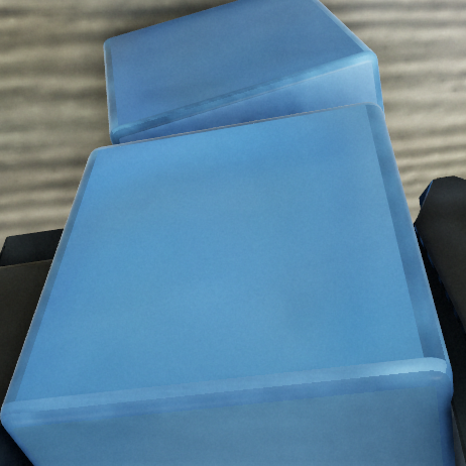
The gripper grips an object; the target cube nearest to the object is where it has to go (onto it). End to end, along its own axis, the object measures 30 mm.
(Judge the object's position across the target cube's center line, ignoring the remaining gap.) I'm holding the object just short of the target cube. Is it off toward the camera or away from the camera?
It's off toward the camera.
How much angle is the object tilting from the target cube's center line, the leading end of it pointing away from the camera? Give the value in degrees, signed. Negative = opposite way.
-2.6
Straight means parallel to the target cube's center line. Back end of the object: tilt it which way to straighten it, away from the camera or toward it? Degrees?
Toward the camera, 2.6°
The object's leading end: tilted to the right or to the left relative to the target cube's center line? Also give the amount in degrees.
Right, 14.9°
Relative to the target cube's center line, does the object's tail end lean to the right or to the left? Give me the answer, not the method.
Left
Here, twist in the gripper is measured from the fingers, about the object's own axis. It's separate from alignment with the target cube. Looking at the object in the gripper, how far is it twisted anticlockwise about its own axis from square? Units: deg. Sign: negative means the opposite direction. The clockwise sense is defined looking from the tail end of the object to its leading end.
-0.1
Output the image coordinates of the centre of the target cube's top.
(273, 204)
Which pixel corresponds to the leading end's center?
(258, 226)
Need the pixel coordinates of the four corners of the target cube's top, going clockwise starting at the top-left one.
(105, 133), (379, 48), (407, 260), (185, 333)
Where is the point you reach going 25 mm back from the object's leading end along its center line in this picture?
(256, 445)
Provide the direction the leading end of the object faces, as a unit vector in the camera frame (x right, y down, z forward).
[0.03, -0.59, 0.80]
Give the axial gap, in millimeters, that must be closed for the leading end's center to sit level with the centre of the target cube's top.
4.4 mm
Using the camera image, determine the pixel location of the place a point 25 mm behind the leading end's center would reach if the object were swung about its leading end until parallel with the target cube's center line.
(331, 415)
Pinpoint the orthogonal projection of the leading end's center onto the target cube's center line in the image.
(283, 226)
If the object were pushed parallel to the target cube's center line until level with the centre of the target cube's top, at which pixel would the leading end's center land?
(249, 203)
